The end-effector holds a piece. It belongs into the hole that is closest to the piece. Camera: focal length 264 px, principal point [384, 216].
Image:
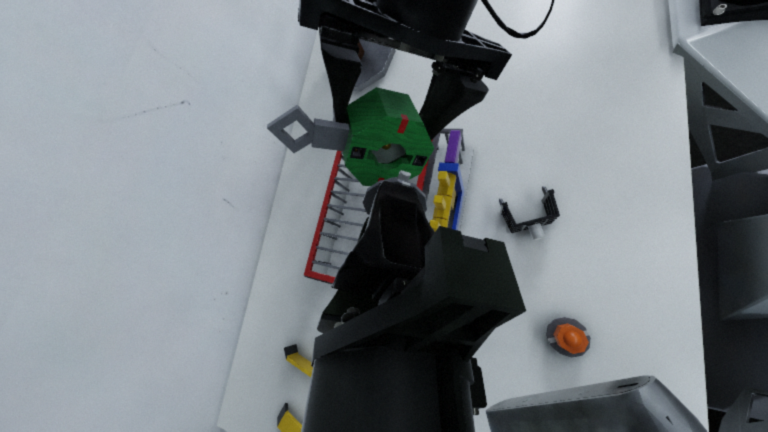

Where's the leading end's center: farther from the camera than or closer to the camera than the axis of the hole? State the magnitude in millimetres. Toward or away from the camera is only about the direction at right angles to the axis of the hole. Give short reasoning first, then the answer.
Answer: Leading end at [396, 189], hole at [390, 156]
Gap along the axis ≈ 38.2 mm
Pushed straight in, it lands at [384, 153]
Its miss has a component of 5.3 px closer to the camera
Scale that way ≈ 0.99 px/mm
Offset = 5.3 / 0.99 = 5.4 mm
Answer: 5.4 mm closer
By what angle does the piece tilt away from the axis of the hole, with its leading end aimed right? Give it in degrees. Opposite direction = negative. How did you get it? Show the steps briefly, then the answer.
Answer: Leading end at [396, 189]
10 mm back along its center line: [395, 199]
If it were straight, that would be at [400, 200]
The difference has a component of 4.3 px left
At about 1.53 px/mm, that's 4.3 / 1.53 = 2.8 mm
Its rear end leans asin(2.8 / 10) = 16° that way, so its leading end points right
Answer: +16
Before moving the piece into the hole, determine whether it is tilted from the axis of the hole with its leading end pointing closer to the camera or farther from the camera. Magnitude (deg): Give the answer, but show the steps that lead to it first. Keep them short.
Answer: Leading end at [396, 189]
10 mm back along its center line: [395, 199]
If it were straight, that would be at [400, 200]
The difference has a component of 1.5 px closer to the camera
At about 0.96 px/mm, that's 1.5 / 0.96 = 1.6 mm
Its rear end leans asin(1.6 / 10) = 9° that way, so its leading end points farther from the camera
Answer: 9 degrees farther
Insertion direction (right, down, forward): [-0.21, -0.78, 0.59]
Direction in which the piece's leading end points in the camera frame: [0.10, -0.74, 0.66]
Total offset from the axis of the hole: 6.2 mm
